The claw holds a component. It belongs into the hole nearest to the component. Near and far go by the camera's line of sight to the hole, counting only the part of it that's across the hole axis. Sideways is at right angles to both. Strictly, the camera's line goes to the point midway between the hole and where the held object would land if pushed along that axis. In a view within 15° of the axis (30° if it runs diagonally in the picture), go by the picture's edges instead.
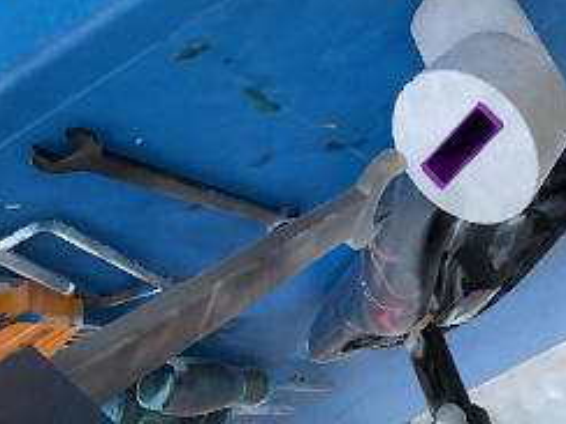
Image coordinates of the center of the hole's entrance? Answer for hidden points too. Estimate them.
(460, 147)

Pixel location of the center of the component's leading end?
(393, 187)

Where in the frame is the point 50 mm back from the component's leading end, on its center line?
(305, 240)

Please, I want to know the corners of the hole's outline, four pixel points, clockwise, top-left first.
(477, 107), (498, 128), (444, 184), (425, 163)

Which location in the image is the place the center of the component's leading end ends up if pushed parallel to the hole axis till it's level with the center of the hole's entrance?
(436, 142)

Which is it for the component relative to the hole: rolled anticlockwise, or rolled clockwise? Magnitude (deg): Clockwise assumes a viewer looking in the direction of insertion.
anticlockwise, 21 degrees

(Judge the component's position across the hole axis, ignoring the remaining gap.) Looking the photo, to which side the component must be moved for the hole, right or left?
Right

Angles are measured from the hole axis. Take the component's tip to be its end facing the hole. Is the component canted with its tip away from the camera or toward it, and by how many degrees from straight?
Tip away from the camera, 16°

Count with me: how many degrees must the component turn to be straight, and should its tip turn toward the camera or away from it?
16 degrees, toward the camera.

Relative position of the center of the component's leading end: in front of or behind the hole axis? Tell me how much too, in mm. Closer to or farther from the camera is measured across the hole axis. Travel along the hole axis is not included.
behind, 6 mm

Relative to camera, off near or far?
Far
